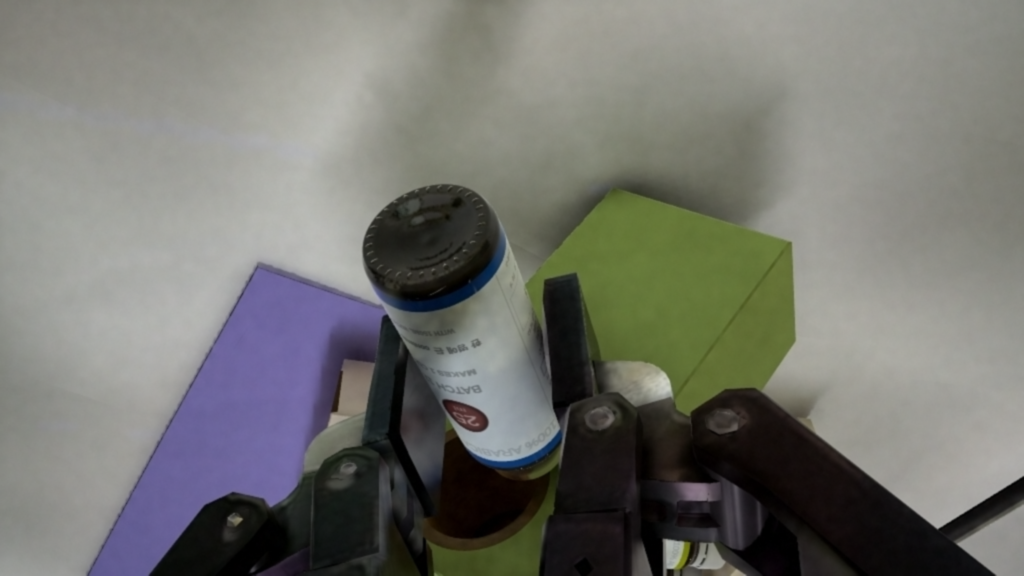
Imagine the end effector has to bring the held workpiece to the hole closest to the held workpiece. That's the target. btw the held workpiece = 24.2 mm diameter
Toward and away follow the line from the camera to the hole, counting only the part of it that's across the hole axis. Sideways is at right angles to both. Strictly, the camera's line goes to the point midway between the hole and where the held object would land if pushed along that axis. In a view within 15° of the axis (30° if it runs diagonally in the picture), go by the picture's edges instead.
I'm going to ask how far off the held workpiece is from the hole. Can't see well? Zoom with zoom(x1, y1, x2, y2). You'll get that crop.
zoom(380, 76, 880, 576)
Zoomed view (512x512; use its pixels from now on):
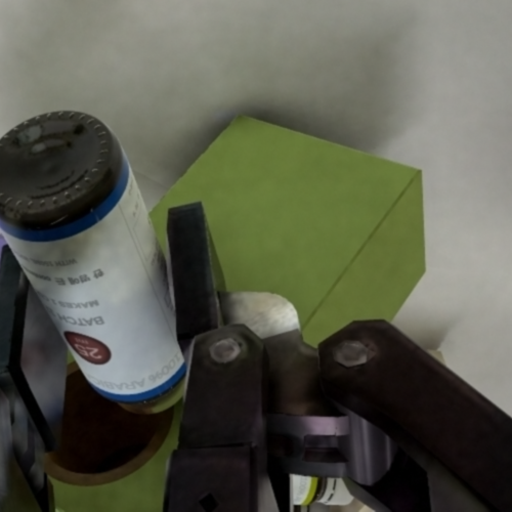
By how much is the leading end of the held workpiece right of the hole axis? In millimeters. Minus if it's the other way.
+13.7
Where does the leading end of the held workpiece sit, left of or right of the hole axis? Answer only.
Right
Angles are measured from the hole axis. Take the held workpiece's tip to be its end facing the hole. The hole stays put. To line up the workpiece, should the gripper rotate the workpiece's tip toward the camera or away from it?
Rotate the tip 4° toward the camera.
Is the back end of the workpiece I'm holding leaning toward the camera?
Yes.
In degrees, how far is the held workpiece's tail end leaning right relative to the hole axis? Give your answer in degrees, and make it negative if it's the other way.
-2
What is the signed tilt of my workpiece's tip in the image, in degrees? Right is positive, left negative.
2°
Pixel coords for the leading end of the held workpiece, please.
[150, 376]
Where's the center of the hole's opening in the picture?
[98, 415]
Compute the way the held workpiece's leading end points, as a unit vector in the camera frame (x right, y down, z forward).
[0.25, 0.63, 0.74]
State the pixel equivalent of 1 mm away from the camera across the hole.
3.7
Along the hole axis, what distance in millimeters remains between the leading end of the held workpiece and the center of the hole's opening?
8.5 mm
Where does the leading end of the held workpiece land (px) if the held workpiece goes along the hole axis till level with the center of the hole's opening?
[158, 397]
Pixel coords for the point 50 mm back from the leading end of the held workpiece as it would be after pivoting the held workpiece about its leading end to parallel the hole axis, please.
[85, 218]
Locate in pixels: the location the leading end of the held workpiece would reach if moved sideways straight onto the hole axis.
[88, 394]
